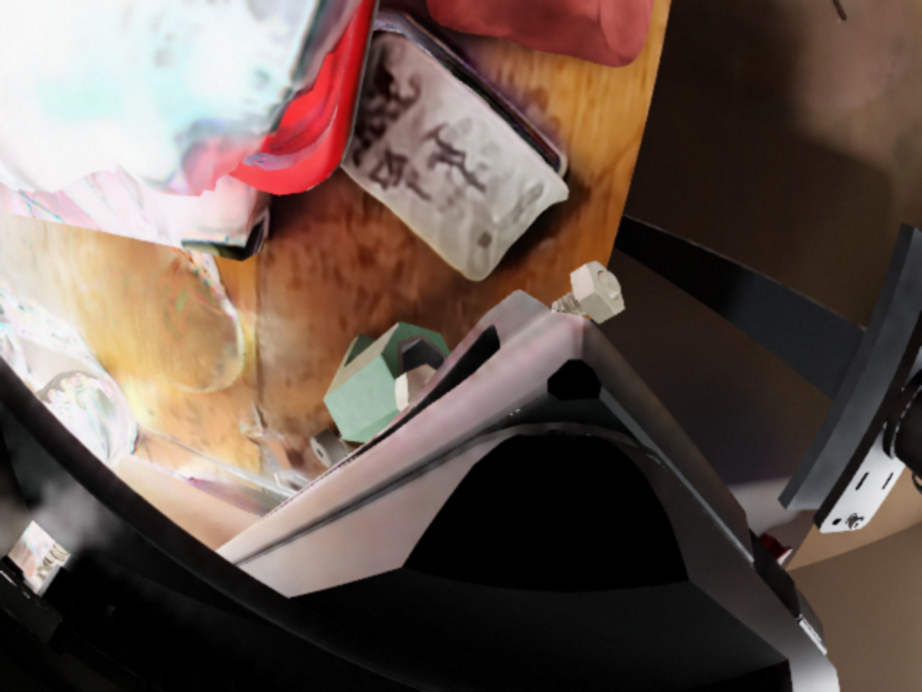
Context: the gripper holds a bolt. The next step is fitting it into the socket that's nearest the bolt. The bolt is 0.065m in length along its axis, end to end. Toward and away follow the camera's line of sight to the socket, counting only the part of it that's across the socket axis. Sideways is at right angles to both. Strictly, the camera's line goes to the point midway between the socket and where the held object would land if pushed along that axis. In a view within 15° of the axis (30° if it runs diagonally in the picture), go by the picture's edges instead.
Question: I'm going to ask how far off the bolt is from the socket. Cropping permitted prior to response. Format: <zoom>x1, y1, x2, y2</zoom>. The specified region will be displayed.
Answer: <zoom>290, 300, 490, 500</zoom>
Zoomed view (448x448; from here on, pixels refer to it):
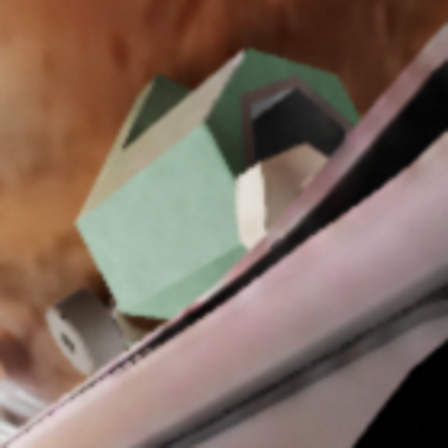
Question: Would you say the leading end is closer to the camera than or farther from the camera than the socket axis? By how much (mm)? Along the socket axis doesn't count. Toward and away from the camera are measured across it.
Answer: closer, 11.6 mm
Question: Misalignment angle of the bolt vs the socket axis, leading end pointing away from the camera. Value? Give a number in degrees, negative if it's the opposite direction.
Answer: +0.4
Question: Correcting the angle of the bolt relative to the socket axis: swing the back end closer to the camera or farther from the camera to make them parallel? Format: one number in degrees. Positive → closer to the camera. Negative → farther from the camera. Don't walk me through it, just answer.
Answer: -0.4
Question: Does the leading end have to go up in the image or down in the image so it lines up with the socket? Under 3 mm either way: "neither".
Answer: up
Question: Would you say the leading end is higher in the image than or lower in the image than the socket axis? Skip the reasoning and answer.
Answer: lower
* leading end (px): (285, 221)
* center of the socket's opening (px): (301, 146)
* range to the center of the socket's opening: 13.7 cm
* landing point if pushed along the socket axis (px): (276, 226)
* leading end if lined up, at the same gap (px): (310, 140)
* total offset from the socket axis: 13.6 mm
